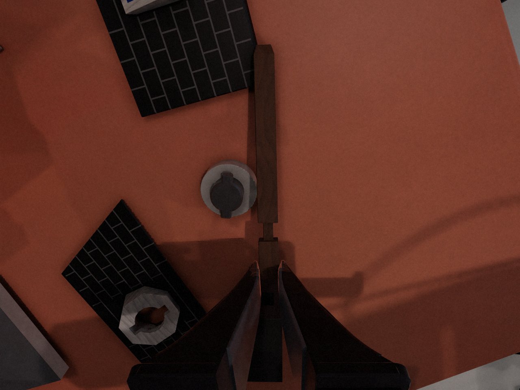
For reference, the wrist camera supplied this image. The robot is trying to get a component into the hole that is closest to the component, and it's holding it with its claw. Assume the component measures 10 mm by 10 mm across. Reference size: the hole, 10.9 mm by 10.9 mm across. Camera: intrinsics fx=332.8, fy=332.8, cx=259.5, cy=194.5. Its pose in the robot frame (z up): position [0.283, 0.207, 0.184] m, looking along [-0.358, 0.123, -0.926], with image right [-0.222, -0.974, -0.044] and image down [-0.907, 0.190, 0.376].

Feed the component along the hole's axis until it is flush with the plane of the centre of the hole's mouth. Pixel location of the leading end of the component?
[270, 310]

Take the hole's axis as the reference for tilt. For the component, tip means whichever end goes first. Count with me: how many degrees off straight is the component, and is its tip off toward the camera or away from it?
17.7 degrees, toward the camera.

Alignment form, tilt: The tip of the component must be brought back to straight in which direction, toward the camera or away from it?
The tip must be brought back 17.7° away from the camera.

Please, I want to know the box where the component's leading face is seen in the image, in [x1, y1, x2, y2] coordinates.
[259, 273, 279, 280]

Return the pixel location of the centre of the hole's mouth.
[264, 298]

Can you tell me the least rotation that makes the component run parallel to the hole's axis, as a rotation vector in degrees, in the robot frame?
[-3, -17, -1]

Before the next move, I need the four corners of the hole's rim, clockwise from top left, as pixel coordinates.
[255, 292], [273, 292], [273, 305], [254, 305]

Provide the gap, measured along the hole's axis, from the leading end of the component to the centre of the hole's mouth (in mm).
22 mm

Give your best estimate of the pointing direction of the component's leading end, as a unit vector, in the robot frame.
[-0.94, 0.17, 0.30]

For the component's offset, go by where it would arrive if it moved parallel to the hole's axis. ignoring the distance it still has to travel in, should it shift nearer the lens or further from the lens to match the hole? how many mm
further from the lens, 9 mm

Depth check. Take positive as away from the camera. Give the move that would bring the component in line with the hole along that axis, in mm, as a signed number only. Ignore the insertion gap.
+9

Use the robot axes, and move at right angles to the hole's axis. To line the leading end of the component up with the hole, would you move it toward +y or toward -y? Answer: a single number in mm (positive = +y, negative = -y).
3

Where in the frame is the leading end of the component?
[269, 276]

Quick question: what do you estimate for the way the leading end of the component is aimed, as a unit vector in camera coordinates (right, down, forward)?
[0.03, 1.00, 0.07]
